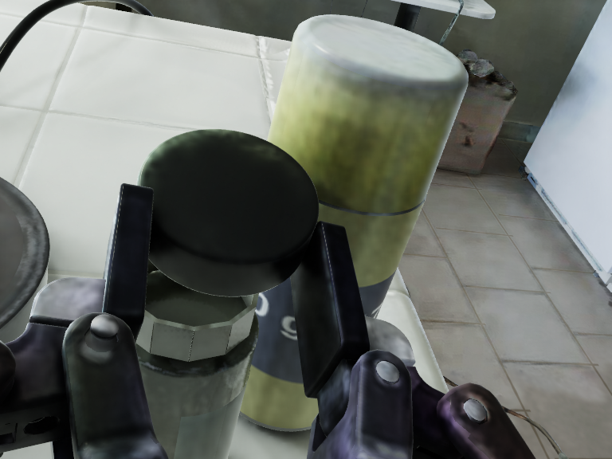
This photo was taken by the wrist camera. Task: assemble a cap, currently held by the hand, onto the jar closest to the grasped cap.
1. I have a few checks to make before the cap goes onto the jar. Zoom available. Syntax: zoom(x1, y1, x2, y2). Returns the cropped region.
zoom(30, 60, 380, 410)
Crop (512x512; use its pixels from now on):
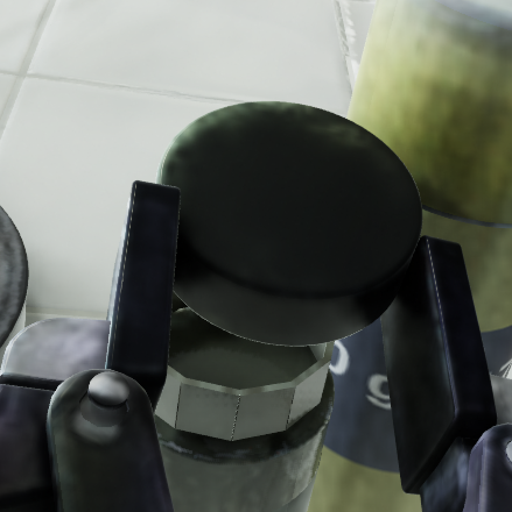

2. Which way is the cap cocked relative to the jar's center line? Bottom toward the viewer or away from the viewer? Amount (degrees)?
14.1° away

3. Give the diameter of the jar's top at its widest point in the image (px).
209

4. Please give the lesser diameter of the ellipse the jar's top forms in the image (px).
136

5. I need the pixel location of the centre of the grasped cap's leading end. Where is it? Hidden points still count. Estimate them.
(281, 244)

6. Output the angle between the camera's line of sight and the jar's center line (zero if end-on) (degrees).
49.3

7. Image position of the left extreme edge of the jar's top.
(129, 302)

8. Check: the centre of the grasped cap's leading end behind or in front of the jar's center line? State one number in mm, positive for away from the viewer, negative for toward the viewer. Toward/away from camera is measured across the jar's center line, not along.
+2

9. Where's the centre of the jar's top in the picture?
(236, 319)

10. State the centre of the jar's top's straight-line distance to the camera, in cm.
17.4 cm

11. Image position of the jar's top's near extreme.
(221, 394)

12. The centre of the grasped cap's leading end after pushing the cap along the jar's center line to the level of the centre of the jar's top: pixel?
(267, 319)
